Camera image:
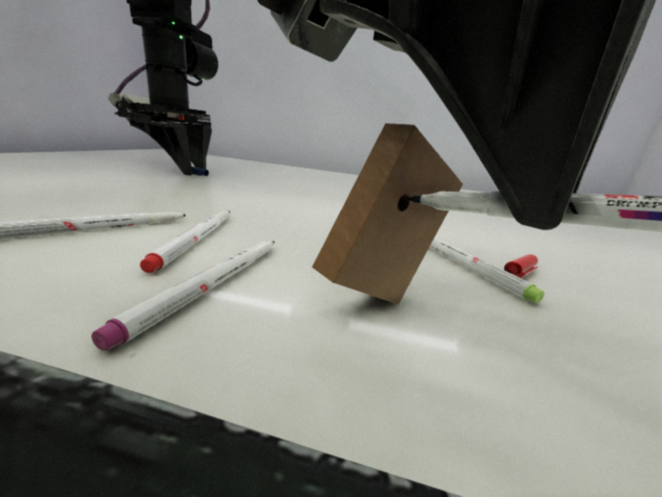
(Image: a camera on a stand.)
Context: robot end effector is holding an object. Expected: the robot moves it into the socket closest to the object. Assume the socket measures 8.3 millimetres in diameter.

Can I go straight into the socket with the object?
No. Tilt the object's back end 11° down in the image and 9° toward the camera, pivoting on its leading end. Move the object 2.7 mm down in the image and 1.0 mm toward the camera. Then push it straight in.
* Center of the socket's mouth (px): (403, 202)
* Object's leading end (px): (408, 198)
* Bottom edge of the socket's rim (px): (400, 211)
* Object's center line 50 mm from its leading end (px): (533, 206)
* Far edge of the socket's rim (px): (408, 204)
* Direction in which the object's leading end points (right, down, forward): [-0.74, -0.17, 0.66]
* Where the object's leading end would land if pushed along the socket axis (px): (406, 197)
